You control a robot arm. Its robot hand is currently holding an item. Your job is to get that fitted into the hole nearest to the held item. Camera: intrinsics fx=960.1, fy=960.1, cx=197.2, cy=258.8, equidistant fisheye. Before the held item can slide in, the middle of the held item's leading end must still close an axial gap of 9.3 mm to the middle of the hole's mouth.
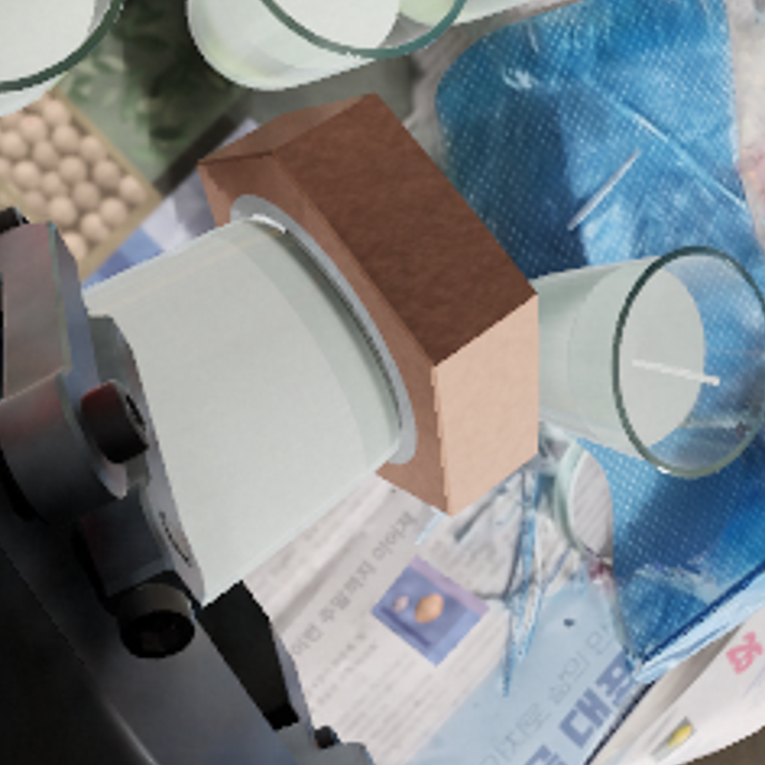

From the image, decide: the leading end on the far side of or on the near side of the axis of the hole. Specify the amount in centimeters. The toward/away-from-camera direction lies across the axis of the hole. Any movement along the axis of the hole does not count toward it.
Hard to tell from this view: probably between 4.10 cm to the near side and 3.00 cm to the near side. A closer look or another angle would help.

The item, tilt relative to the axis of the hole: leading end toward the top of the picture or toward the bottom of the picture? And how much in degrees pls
0 degrees
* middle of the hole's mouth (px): (317, 332)
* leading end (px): (320, 335)
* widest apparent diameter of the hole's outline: 267 px
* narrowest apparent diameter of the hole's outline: 77 px
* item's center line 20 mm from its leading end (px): (232, 390)
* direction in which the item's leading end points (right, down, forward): [0.84, -0.50, 0.21]
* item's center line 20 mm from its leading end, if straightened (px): (232, 390)
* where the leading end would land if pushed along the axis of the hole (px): (359, 310)
